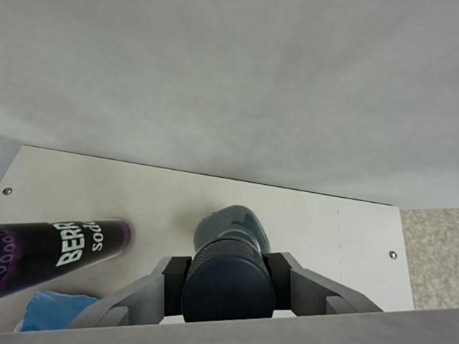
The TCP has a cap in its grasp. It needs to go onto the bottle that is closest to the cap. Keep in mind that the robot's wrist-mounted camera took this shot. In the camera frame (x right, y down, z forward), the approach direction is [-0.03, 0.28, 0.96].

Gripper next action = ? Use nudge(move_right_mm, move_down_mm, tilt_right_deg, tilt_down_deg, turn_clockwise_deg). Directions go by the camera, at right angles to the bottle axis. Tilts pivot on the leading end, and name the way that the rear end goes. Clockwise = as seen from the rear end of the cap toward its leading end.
nudge(5.2, -2.4, -1, -15, 0)
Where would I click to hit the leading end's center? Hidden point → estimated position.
(227, 272)
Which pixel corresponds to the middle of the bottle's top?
(235, 258)
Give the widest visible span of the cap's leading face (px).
76 px
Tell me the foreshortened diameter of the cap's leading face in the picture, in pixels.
73 px
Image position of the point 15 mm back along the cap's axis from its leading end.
(228, 296)
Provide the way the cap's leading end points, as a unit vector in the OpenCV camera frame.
[-0.04, 0.01, 1.00]
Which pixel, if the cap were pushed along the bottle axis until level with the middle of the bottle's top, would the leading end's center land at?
(227, 262)
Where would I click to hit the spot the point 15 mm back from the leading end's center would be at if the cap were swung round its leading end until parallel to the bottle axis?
(227, 286)
